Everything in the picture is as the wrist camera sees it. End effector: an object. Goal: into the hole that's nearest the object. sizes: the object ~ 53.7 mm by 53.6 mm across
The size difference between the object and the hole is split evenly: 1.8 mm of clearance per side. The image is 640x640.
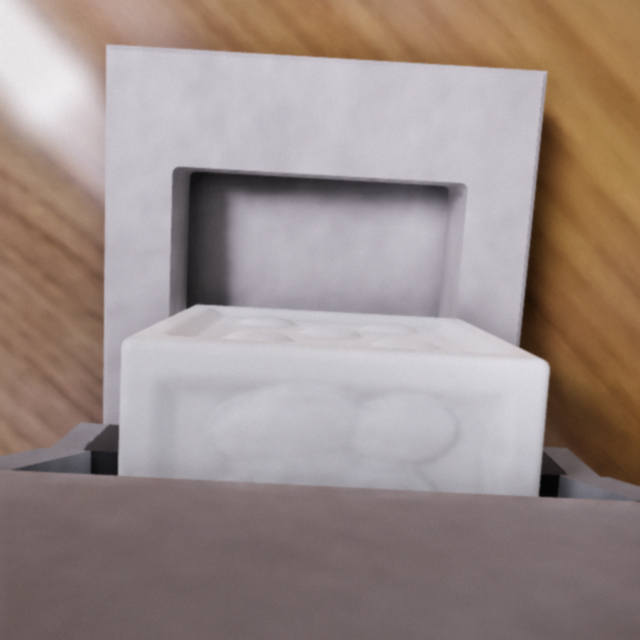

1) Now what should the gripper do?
Swing the object's back end 3 deg down in the image, pivoting on its leading end. Move the object 1.6 mm left and 24.6 mm up in the image. Then guide it straight in.
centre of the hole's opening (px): [312, 321]
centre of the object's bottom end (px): [320, 443]
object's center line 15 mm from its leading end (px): [321, 466]
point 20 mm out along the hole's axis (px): [312, 339]
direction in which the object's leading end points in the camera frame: [-0.01, -0.10, 0.99]
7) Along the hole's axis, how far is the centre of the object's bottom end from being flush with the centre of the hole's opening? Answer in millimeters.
Unclear from nearly end-on: about 0 to 8 mm. A side view would settle it.
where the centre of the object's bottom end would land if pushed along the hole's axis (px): [320, 439]
